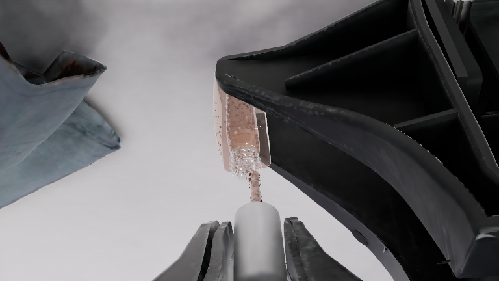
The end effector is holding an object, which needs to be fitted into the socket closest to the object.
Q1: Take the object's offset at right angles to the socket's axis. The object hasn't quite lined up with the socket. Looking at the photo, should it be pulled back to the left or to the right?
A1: It should be pulled back to the left.

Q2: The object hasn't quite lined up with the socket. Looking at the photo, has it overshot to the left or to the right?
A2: It has overshot to the right.

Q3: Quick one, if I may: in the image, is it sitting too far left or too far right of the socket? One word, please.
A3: right

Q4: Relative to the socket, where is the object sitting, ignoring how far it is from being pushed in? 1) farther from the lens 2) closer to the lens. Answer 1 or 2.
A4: 2

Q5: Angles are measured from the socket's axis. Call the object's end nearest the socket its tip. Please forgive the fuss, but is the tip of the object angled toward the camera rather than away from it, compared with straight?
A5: No
